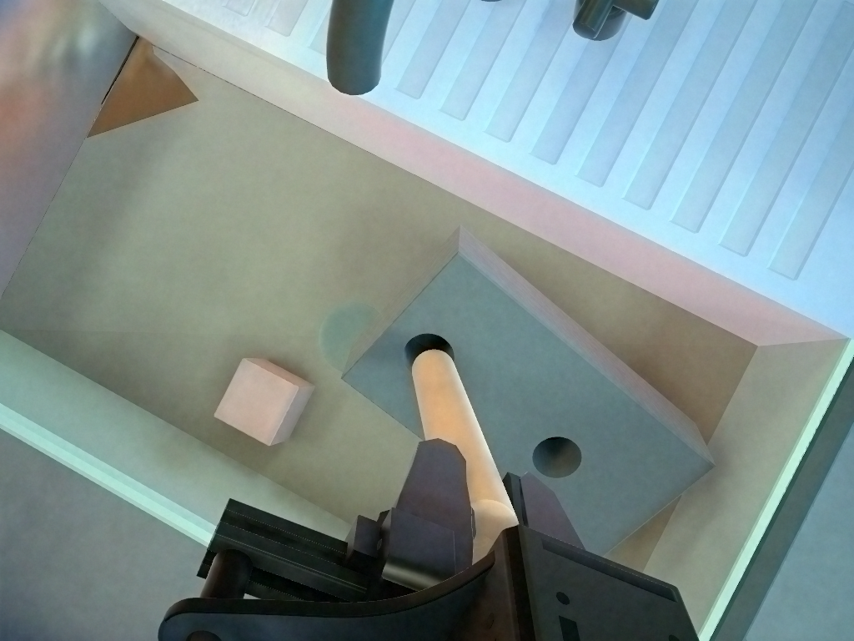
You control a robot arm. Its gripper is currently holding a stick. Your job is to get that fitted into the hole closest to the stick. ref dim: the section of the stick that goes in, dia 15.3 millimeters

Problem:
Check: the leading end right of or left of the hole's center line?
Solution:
right
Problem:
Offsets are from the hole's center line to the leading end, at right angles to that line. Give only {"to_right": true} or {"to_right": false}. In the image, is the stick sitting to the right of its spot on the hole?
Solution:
{"to_right": true}
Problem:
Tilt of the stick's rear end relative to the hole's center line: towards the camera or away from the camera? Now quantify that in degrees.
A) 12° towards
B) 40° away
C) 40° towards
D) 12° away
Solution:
A
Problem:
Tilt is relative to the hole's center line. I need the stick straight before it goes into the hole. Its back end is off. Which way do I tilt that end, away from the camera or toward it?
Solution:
Away from the camera.
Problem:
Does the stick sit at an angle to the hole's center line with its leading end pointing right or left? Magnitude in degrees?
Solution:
left, 7°
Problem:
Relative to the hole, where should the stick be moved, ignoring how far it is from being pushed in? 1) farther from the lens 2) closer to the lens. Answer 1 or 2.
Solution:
2
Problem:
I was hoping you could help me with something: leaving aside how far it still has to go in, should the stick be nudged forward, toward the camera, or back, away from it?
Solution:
forward
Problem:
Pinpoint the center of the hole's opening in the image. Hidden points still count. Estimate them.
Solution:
(428, 356)
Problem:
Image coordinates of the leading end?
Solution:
(433, 369)
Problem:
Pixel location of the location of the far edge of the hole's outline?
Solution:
(425, 379)
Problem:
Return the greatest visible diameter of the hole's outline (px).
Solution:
51 px
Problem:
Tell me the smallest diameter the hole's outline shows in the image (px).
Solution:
46 px
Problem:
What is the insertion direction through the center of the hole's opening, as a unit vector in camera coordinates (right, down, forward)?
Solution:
[0.06, -0.40, 0.91]
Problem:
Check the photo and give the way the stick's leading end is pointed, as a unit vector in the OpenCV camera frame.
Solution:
[-0.09, -0.22, 0.97]
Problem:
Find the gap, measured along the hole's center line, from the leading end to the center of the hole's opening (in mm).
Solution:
7.4 mm
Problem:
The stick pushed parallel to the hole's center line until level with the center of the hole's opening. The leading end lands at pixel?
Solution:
(434, 360)
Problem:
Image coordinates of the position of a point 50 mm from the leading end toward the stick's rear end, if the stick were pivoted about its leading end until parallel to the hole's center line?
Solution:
(424, 450)
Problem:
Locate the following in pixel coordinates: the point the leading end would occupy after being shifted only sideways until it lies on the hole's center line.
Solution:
(427, 366)
